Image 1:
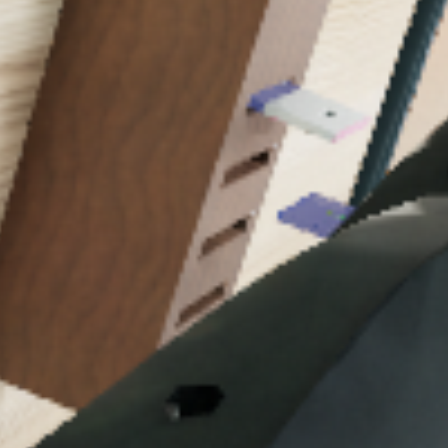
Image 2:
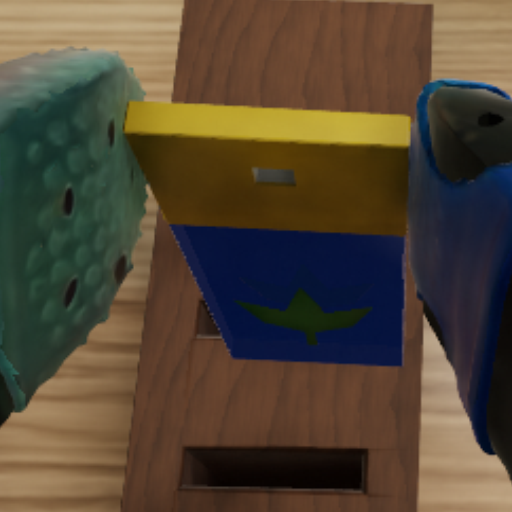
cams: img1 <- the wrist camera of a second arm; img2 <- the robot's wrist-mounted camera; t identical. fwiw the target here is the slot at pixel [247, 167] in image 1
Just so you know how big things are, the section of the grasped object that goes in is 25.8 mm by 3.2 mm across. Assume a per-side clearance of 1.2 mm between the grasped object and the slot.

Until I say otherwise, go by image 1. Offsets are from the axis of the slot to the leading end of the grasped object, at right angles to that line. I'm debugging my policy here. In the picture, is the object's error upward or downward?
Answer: Downward

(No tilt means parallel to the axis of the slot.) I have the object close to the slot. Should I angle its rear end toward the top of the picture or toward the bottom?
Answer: Bottom

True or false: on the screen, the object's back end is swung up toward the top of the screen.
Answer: True

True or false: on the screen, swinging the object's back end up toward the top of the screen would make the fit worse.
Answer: True

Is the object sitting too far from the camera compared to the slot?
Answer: Yes

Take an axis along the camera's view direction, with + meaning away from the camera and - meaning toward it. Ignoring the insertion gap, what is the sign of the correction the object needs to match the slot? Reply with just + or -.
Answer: -
